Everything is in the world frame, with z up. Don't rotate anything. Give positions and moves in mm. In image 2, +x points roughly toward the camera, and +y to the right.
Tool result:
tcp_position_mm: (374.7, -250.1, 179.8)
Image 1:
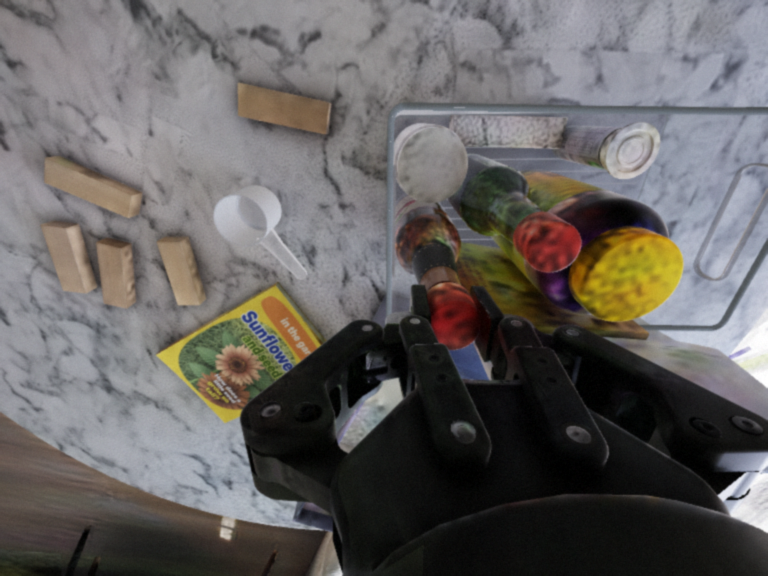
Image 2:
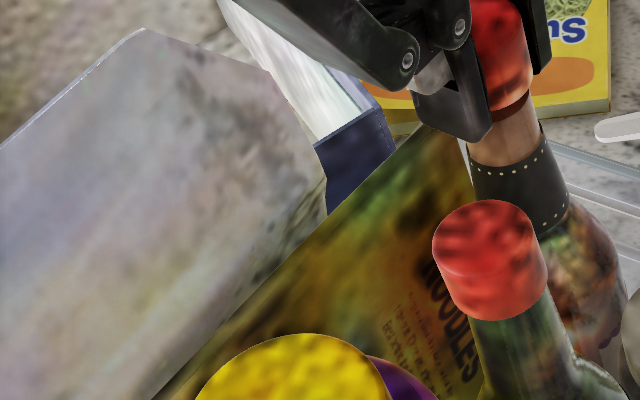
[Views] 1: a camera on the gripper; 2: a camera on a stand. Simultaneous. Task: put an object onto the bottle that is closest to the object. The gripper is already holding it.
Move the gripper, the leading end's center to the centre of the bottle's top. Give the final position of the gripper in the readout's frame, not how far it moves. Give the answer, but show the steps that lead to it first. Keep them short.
Now at (374.7, -250.1, 179.8)
Move by (0.3, 0.1, -6.4)
x: 374.7 + 0.3 = 375.0
y: -250.1 + 0.1 = -250.0
z: 179.8 - 6.4 = 173.4
So: (375.0, -250.0, 173.4)
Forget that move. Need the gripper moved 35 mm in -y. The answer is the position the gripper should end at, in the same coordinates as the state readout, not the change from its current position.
(374.7, -285.1, 179.8)
